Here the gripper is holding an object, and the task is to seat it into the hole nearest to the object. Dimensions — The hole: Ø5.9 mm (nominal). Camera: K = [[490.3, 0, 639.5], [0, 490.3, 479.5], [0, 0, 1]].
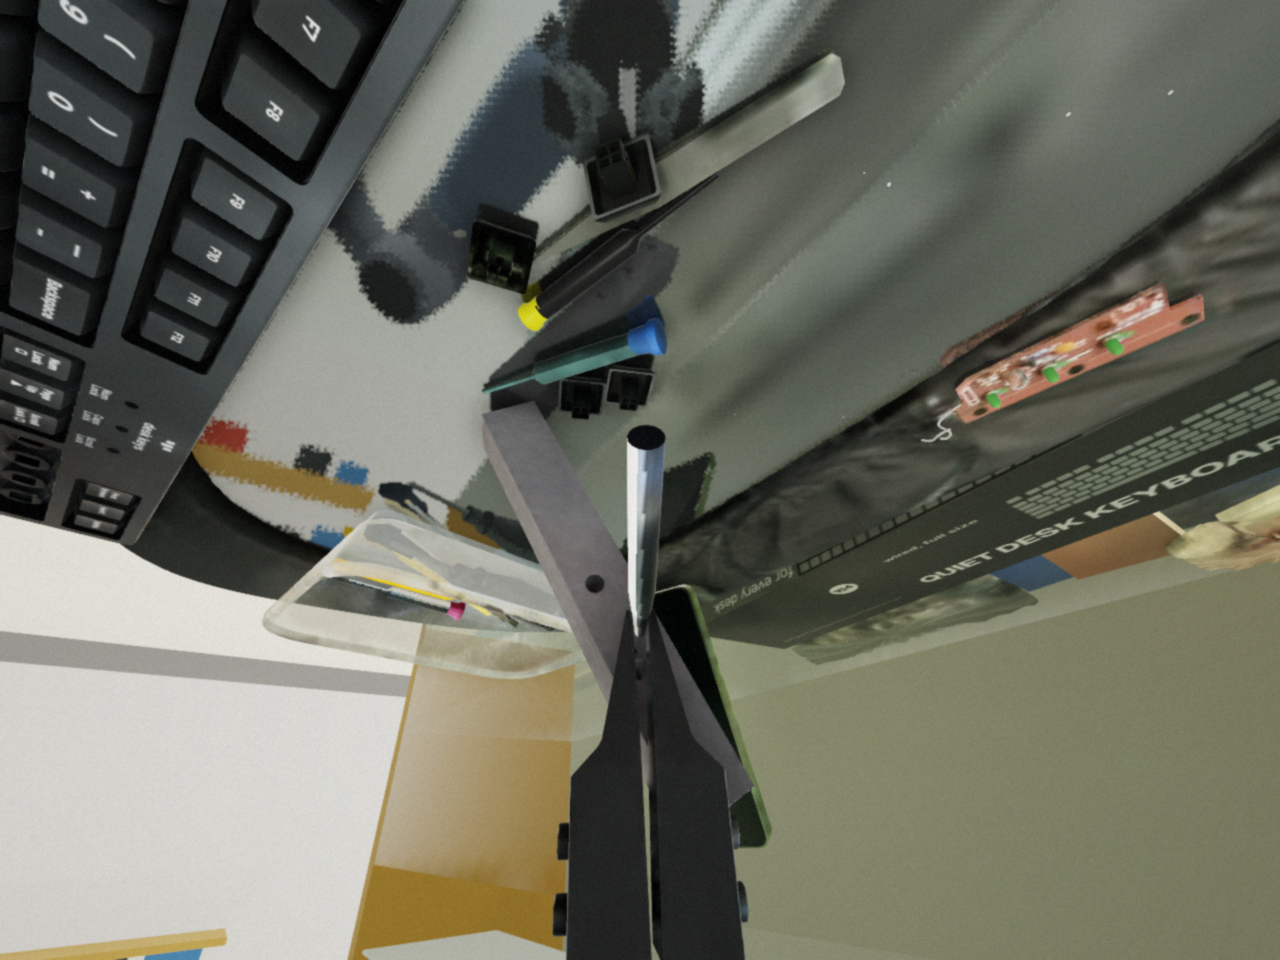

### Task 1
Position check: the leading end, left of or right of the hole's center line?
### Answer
Left
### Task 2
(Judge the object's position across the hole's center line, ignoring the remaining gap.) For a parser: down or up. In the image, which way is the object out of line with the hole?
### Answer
up
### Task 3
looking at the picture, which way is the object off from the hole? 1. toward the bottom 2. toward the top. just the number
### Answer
2
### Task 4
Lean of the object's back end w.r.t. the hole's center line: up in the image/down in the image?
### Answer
Up
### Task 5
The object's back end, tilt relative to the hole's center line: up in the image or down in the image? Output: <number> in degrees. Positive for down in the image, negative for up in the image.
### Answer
-9
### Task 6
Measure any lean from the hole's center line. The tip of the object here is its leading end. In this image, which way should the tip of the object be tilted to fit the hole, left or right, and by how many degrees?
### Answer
Left, 11 degrees
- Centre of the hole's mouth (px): (640,669)
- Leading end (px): (640,631)
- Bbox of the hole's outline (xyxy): [629, 658, 650, 680]
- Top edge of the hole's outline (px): (640,658)
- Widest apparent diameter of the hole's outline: 22 px
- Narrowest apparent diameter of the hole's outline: 20 px
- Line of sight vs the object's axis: 27°
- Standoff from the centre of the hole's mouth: 25.1 mm
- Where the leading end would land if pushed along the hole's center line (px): (622,659)
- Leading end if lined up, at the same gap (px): (661,643)
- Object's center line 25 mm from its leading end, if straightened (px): (665,593)
